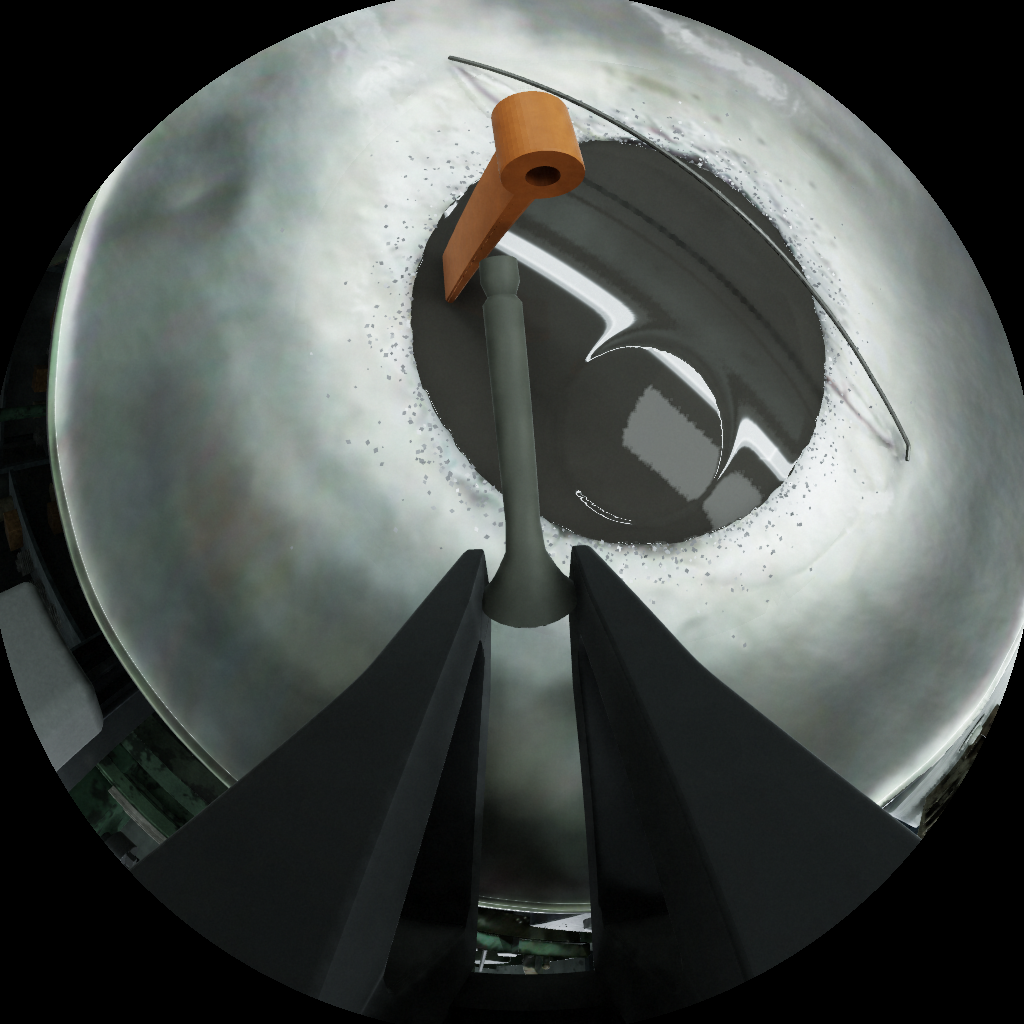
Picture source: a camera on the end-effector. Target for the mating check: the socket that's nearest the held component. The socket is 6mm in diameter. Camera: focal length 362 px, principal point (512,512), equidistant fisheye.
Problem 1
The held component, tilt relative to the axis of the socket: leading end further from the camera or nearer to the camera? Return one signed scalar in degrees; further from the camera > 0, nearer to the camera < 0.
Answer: -10
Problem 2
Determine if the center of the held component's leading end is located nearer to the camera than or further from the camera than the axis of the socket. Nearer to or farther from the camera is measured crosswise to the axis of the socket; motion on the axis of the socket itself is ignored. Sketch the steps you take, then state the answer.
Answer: Leading end at (498,261), socket at (542,176)
Gap along the axis ≈ 22.2 mm
Pushed straight in, it lands at (484,146)
Its miss has a component of 36.8 px nearer to the camera
Scale that way ≈ 3.72 px/mm
Offset = 36.8 / 3.72 = 9.9 mm
Answer: Nearer
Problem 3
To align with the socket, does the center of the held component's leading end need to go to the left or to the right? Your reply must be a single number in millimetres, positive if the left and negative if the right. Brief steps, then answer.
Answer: Leading end at (498,261), socket at (542,176)
Gap along the axis ≈ 22.2 mm
Pushed straight in, it lands at (484,146)
Its miss has a component of 52.6 px to the left
Scale that way ≈ 6.39 px/mm
Offset = 52.6 / 6.39 = 8.2 mm
Answer: -8.2
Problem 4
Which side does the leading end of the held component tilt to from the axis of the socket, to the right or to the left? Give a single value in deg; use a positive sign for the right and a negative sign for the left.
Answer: 1
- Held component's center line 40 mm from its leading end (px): (525,547)
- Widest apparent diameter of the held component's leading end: 39 px
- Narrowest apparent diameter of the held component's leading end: 11 px
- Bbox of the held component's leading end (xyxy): [478, 255, 517, 266]
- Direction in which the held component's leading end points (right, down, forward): [-0.09, -0.92, -0.38]
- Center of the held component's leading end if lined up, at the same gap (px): (561,282)
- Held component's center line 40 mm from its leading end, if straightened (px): (529,567)
